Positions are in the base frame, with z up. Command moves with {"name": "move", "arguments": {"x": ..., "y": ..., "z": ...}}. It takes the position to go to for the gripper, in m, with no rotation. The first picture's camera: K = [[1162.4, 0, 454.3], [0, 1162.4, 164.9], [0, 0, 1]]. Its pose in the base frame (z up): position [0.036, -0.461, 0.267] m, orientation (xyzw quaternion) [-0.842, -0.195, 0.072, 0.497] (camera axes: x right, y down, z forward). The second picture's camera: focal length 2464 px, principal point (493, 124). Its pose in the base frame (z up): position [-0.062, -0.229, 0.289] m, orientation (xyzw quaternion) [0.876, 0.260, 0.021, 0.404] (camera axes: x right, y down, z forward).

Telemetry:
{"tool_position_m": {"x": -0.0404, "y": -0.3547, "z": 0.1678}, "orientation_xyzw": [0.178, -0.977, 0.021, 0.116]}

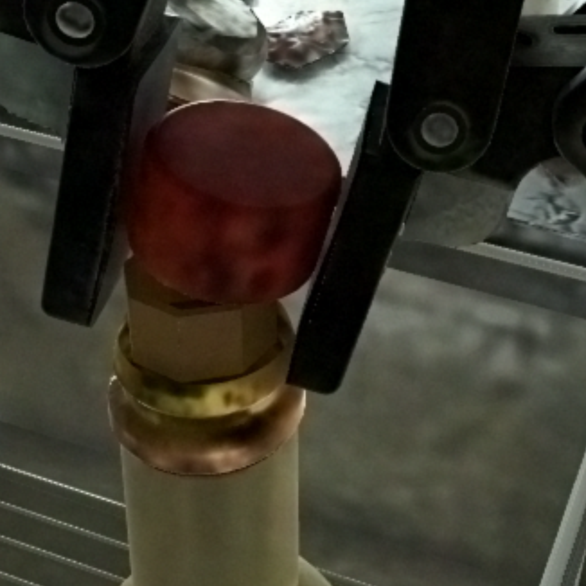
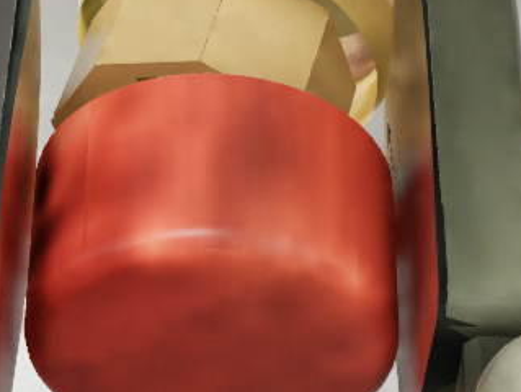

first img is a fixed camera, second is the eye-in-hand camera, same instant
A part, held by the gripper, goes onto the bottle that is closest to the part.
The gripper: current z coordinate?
0.1678
